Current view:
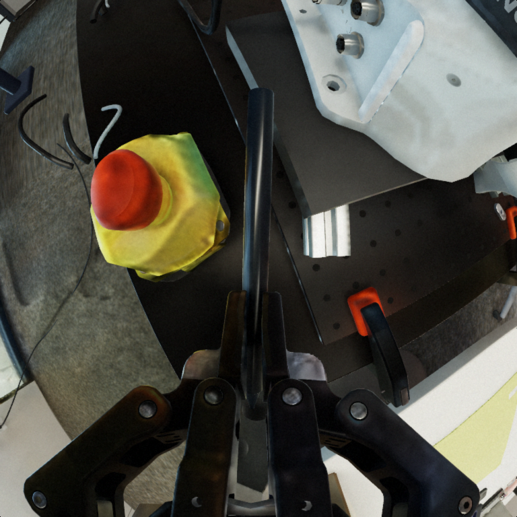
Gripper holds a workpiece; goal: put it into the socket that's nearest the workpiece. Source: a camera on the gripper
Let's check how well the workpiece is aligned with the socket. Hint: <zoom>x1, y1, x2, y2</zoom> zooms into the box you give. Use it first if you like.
<zoom>200, 350, 300, 450</zoom>
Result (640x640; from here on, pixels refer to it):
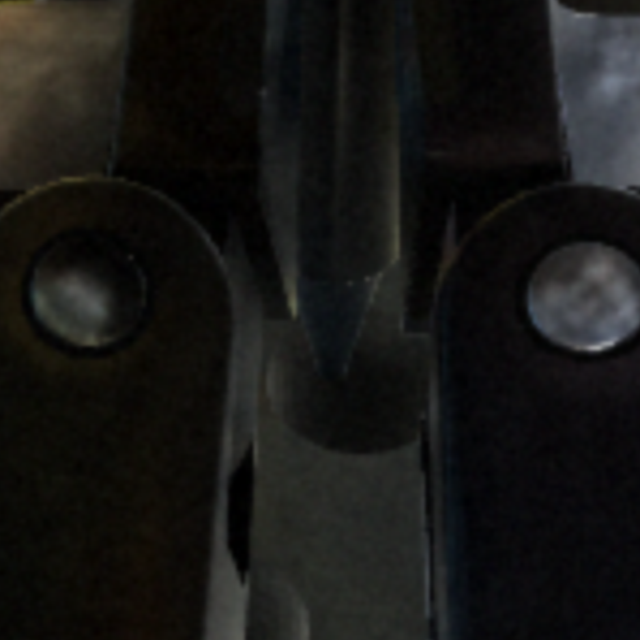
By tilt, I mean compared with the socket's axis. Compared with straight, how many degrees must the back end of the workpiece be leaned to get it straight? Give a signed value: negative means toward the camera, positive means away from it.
-10°
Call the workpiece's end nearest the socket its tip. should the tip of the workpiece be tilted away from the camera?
yes
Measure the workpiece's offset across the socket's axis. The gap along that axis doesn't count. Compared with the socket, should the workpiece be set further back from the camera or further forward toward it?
Further back
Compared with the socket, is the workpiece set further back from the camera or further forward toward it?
Further forward
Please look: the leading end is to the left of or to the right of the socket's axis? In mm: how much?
2.4 mm left
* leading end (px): [331, 374]
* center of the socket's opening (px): [360, 378]
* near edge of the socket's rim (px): [359, 454]
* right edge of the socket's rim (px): [455, 379]
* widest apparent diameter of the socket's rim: 189 px
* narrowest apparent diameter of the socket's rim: 146 px
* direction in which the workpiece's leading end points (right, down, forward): [-0.03, 0.98, 0.20]
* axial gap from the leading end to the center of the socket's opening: 3.1 mm
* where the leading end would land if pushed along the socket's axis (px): [331, 395]
